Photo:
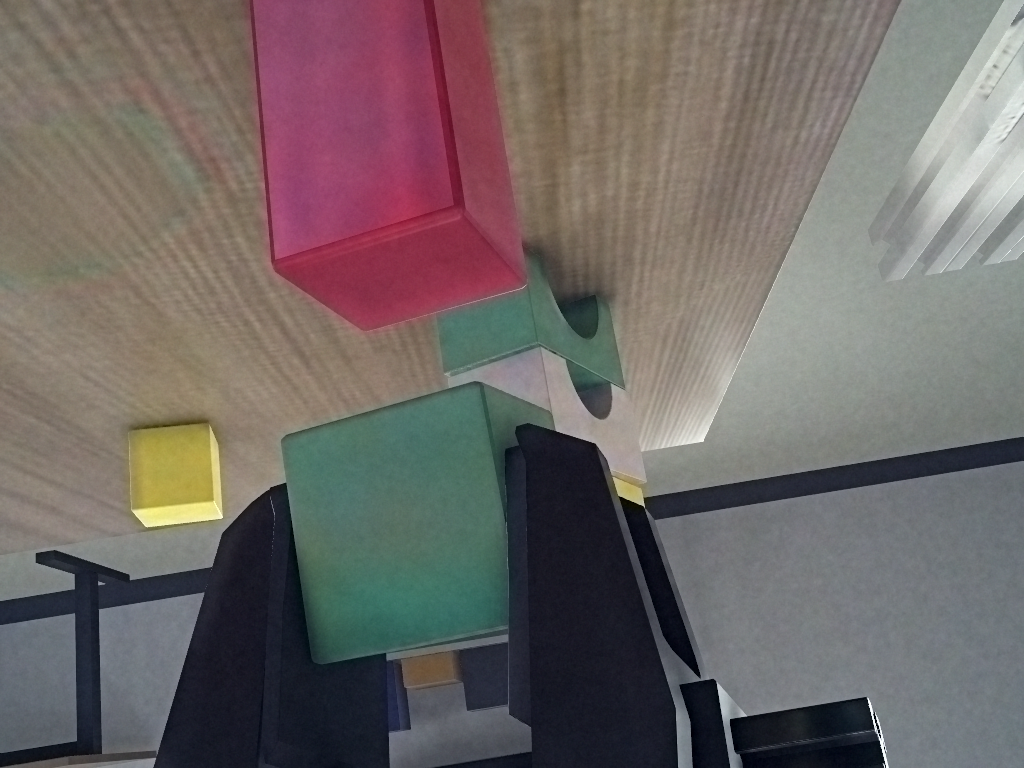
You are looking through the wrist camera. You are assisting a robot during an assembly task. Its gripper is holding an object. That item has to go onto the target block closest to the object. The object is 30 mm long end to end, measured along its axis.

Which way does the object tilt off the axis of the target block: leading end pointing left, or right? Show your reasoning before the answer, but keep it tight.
Leading end at (423, 421)
20 mm back along its center line: (448, 563)
If it were straight, that would be at (441, 563)
The difference has a component of 6.9 px right
At about 7.46 px/mm, that's 6.9 / 7.46 = 0.9 mm
Its back end leans asin(0.9 / 20) = 3° that way, so its leading end points left
So: Left
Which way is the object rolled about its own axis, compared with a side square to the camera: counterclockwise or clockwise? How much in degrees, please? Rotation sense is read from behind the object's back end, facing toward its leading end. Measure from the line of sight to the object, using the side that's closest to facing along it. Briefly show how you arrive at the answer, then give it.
Across its leading end, its midline runs from (333, 446) to (519, 394)
Square to the camera, that would run from (319, 440) to (525, 403)
So it's rolled about 23° counterclockwise
So: 23° counterclockwise
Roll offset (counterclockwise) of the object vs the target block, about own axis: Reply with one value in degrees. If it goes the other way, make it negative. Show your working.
Across its leading end, its midline runs from (333, 446) to (519, 394)
Matched to the target block, that would run from (330, 445) to (521, 395)
So it's rolled about 3° counterclockwise
So: +3
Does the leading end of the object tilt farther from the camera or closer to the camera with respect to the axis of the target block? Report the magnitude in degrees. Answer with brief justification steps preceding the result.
Leading end at (423, 421)
20 mm back along its center line: (448, 563)
If it were straight, that would be at (441, 563)
The difference has a component of 2.0 px farther from the camera
At about 1.21 px/mm, that's 2.0 / 1.21 = 1.7 mm
Its back end leans asin(1.7 / 20) = 5° that way, so its leading end points closer to the camera
So: 5° closer
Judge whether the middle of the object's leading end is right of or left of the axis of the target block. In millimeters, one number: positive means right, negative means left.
-0.4
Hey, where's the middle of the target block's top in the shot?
(408, 281)
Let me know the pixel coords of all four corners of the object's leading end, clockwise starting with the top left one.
(276, 435), (479, 377), (553, 409), (380, 455)
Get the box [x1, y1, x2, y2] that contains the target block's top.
[267, 212, 531, 335]
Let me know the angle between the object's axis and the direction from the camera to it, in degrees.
78
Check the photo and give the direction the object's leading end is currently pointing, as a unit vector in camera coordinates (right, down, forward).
[-0.19, -0.95, 0.23]
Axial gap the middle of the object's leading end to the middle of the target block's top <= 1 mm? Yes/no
No
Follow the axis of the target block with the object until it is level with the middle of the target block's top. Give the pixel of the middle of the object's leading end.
(405, 281)
